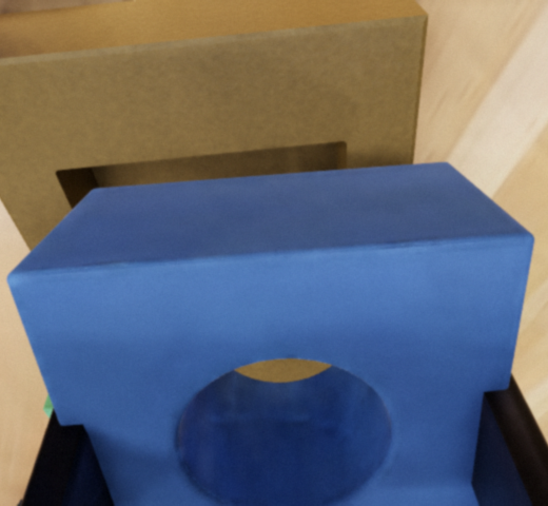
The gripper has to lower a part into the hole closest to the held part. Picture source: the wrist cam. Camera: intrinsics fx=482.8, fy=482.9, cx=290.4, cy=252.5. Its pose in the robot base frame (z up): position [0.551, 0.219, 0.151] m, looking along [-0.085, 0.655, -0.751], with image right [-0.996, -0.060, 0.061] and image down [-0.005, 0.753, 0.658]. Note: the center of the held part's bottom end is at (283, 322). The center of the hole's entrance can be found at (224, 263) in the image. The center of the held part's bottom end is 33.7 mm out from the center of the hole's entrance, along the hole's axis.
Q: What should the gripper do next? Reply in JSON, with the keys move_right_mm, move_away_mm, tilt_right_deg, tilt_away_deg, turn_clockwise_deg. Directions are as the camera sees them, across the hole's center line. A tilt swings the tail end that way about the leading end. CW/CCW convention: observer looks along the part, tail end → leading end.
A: {"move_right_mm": -15.9, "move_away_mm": 11.4, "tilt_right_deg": 2, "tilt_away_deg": 14, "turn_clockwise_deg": -2}
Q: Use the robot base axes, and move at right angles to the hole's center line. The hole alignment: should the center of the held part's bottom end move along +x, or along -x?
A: +x
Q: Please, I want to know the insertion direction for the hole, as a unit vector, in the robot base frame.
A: [0.00, 0.00, -1.00]
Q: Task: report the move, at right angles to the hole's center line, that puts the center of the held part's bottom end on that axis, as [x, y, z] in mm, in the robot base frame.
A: [15.9, 11.5, 0.0]
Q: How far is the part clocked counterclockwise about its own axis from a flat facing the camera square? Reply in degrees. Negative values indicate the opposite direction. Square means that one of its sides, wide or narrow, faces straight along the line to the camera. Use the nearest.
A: +1
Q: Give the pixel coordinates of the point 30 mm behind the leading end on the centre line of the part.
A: (288, 414)
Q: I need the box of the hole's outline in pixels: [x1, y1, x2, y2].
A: [53, 140, 347, 351]
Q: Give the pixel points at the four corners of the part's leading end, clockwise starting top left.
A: (90, 186), (449, 160), (426, 423), (157, 445)
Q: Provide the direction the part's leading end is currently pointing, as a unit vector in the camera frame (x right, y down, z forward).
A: [-0.05, -0.45, 0.89]
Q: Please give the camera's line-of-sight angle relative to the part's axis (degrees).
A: 35°
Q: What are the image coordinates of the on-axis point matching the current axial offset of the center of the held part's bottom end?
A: (219, 352)
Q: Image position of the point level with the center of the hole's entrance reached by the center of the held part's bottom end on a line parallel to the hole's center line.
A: (277, 235)
